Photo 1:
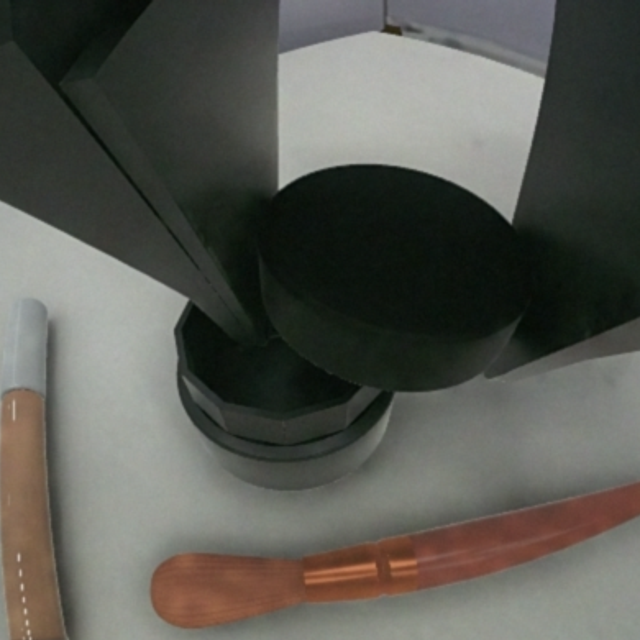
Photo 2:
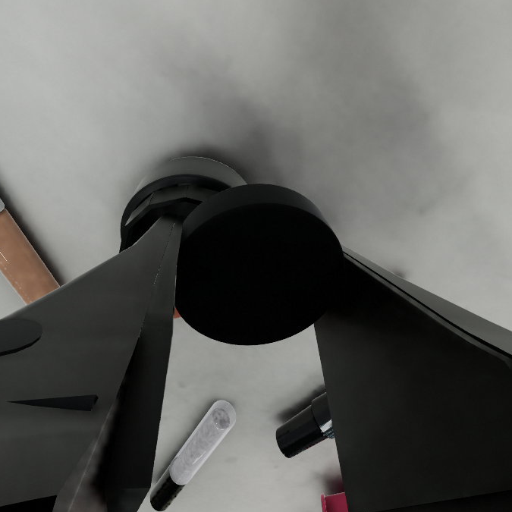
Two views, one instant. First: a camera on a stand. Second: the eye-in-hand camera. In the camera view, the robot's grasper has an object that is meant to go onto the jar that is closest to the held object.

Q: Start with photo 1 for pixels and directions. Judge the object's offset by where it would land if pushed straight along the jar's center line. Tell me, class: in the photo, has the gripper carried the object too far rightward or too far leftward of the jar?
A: It has carried it too far rightward.
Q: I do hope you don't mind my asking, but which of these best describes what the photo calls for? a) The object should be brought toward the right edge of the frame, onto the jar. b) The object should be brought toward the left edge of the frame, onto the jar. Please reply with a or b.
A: b
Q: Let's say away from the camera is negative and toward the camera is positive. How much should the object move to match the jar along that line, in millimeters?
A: +6 mm
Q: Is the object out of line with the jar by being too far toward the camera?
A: No
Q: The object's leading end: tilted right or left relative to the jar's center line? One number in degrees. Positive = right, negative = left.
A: -4
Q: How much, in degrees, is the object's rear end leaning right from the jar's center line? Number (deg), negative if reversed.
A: 4
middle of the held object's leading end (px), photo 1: [389, 285]
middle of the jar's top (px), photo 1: [281, 322]
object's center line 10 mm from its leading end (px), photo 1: [398, 243]
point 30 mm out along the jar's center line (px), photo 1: [262, 181]
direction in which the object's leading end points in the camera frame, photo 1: [0.05, 0.53, 0.84]
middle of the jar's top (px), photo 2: [187, 257]
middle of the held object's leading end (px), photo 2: [254, 255]
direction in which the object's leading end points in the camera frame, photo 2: [-0.14, -0.44, 0.89]
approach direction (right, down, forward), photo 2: [-0.07, -0.45, 0.89]
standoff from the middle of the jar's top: 4 mm
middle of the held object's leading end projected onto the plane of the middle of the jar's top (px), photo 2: [253, 247]
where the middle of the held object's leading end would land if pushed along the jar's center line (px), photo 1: [387, 301]
